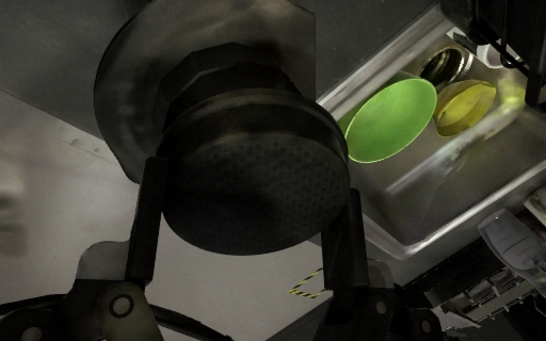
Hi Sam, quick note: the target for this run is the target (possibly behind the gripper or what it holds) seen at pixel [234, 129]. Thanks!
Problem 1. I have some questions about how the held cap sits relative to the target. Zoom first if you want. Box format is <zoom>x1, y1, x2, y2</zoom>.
<zoom>70, 0, 410, 340</zoom>
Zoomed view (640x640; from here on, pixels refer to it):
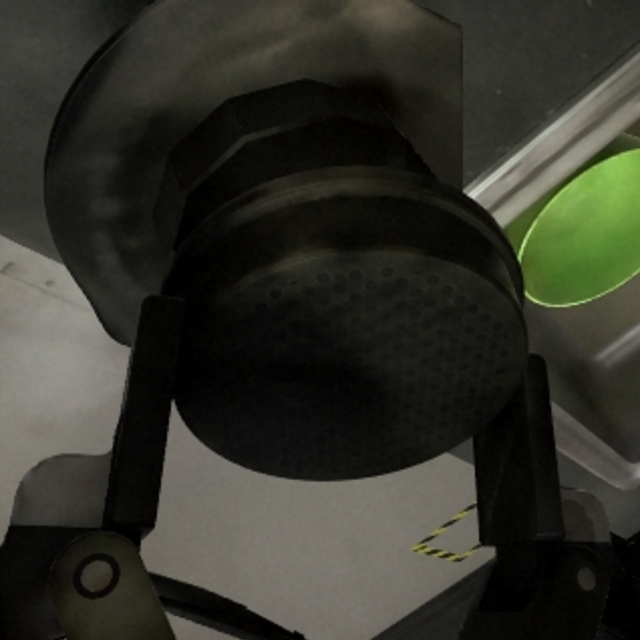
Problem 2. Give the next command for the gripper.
Tilt the held cap's rear end 11 degrees right and 6 degrees away from the camera, pivoting on its leading end. Shift the held cap 0.38 cm towards the camera. Then guide it straight on.
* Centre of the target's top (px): (310, 244)
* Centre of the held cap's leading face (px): (344, 319)
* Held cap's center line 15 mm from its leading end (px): (353, 374)
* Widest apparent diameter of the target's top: 284 px
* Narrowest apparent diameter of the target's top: 214 px
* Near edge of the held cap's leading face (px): (279, 174)
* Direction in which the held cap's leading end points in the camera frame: [-0.16, -0.70, 0.70]
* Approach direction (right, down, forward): [-0.36, -0.69, 0.63]
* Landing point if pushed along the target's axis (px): (314, 256)
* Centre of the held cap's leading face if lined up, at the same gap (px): (341, 308)
